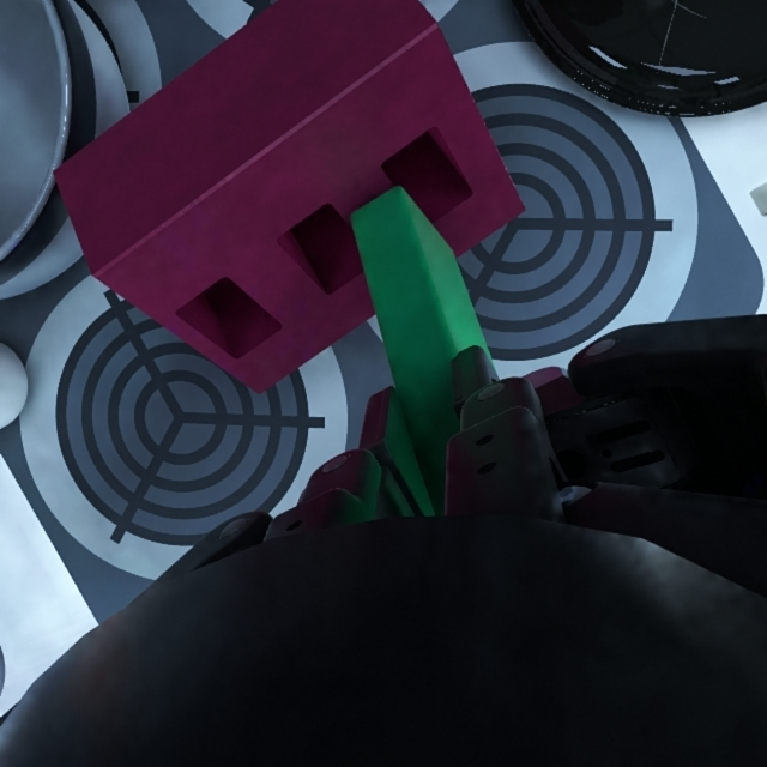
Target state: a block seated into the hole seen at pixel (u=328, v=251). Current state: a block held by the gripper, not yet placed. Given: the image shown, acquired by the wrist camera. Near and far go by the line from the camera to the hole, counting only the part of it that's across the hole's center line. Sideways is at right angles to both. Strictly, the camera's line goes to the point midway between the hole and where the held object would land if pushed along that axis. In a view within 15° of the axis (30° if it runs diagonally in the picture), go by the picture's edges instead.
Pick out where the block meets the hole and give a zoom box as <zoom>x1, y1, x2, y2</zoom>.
<zoom>90, 0, 550, 460</zoom>
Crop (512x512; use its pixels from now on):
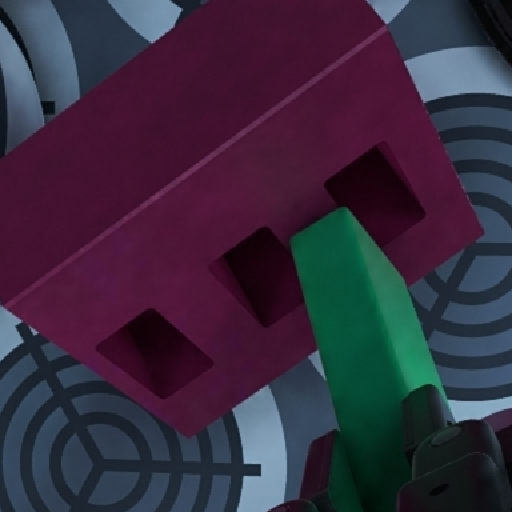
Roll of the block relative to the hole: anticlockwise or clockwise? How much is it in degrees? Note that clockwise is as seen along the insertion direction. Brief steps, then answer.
Across its leading end, its midline runs from (319, 274) to (375, 241)
Matched to the hole, that would run from (318, 273) to (377, 243)
So it's rolled about 5° anticlockwise
So: anticlockwise, 5 deg
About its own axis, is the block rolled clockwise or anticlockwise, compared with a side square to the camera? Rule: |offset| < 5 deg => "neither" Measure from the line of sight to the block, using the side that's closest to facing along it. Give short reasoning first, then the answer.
Across its leading end, its midline runs from (319, 274) to (375, 241)
Square to the camera, that would run from (316, 268) to (379, 248)
So it's rolled about 17° anticlockwise
So: anticlockwise
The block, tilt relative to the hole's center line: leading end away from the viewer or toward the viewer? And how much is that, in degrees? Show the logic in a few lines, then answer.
If it were straight, the block would be seen about 52° from end-on
It's seen about 43° from end-on
Its back end leans 52 - 43 = 9° toward the viewer, so its leading end points away from the viewer
So: away, 9 deg
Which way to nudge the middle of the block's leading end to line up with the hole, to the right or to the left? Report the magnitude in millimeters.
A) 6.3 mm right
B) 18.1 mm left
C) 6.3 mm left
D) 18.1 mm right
B
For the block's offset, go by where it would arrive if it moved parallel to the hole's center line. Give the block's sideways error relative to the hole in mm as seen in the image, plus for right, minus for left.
+18.1 mm
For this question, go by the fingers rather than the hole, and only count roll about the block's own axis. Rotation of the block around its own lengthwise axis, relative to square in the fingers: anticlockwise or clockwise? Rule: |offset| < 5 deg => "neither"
anticlockwise
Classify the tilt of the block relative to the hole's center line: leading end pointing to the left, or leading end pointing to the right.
right
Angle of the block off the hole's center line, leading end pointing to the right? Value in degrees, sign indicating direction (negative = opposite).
11
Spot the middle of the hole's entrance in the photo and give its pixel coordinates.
(265, 279)
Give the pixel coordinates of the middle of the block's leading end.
(347, 258)
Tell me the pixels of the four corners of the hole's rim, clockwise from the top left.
(205, 267), (265, 223), (320, 290), (265, 329)
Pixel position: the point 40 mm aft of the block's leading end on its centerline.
(389, 392)
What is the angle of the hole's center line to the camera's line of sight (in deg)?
50 deg
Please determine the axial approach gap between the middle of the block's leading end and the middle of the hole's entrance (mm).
6.3 mm
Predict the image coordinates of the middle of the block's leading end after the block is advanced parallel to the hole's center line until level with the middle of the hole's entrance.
(335, 239)
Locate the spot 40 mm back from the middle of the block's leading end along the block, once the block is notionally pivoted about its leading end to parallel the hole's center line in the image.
(433, 389)
